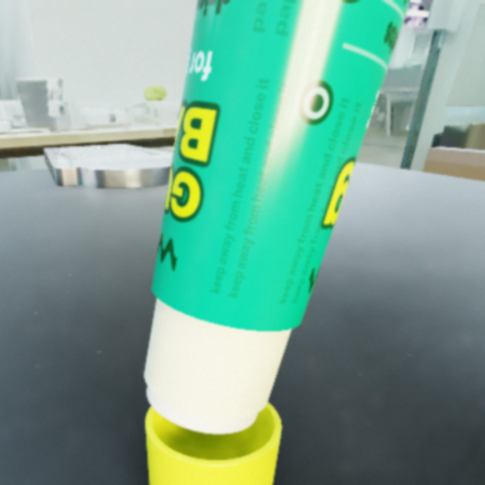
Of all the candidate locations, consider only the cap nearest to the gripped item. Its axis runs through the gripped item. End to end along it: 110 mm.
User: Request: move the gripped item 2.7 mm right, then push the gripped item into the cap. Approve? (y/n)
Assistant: No. Swing the gripped item's top 11 degrees left and 5 degrees toward the camera, pivoting on its lower end. Then make that move, and push it straight in.
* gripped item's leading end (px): (201, 403)
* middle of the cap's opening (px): (212, 419)
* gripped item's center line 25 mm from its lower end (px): (228, 293)
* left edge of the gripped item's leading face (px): (146, 392)
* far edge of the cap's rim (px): (213, 386)
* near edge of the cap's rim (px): (212, 460)
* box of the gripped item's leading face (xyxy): [146, 375, 256, 435]
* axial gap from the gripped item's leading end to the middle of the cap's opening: 4.5 mm
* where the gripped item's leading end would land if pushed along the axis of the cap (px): (200, 419)
